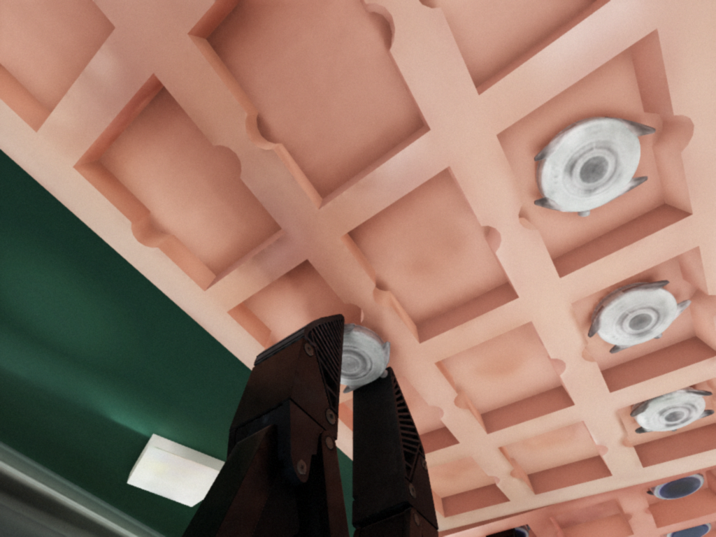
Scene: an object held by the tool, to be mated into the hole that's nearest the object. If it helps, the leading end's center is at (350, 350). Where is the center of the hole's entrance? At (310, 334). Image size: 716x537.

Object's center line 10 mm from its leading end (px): (348, 363)
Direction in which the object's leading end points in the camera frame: [0.10, -0.51, 0.86]
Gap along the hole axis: 10 mm
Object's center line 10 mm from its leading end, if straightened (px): (349, 363)
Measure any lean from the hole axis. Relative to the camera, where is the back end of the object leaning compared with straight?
Away from the camera
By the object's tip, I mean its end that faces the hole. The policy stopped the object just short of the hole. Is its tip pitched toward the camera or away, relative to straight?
Its tip is pitched toward the camera.
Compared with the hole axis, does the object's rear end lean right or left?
Left
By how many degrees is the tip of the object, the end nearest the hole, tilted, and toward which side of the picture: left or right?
4.1° to the right
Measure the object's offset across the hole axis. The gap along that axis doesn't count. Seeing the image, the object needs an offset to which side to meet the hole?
The left
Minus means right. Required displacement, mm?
24 mm
